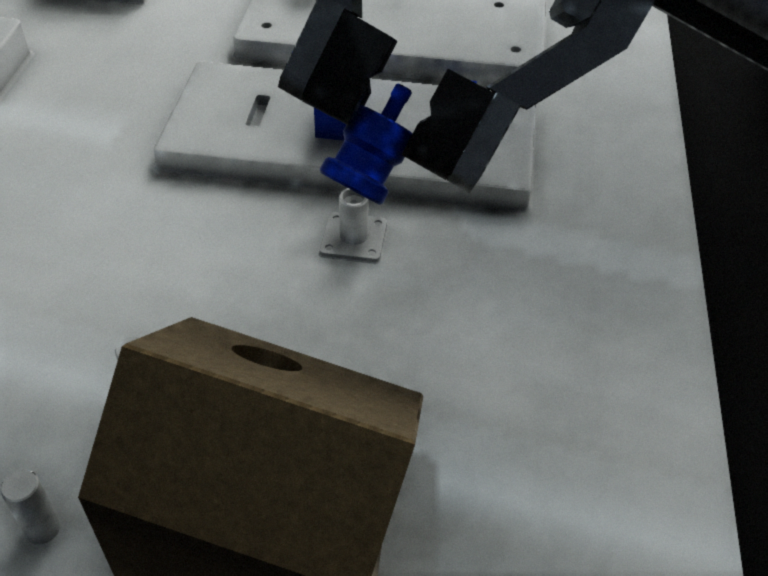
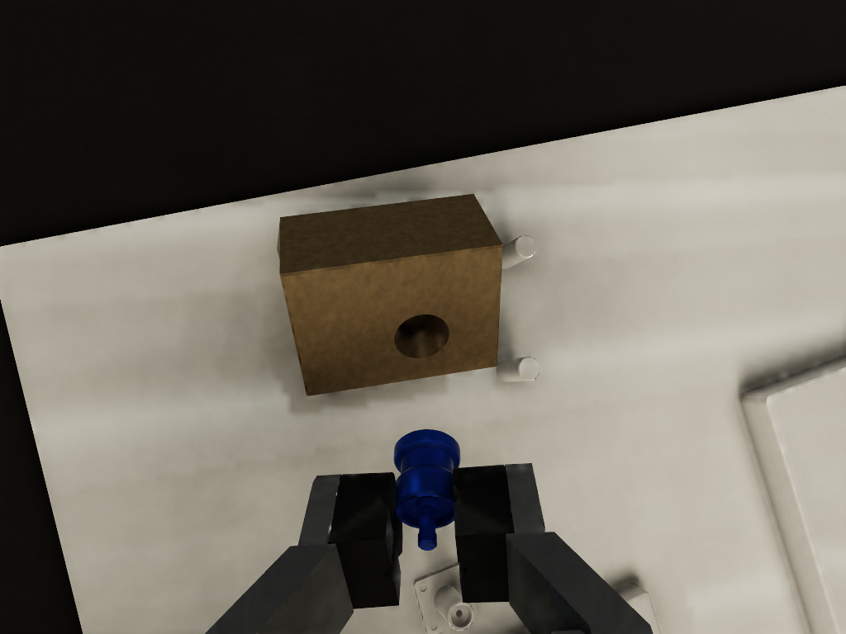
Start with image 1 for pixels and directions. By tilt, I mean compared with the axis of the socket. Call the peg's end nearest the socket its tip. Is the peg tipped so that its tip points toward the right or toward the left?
Its tip points toward the left.

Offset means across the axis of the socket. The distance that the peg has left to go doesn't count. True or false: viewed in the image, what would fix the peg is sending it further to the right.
False

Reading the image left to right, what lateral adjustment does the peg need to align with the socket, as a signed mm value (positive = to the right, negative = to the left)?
-5.6 mm
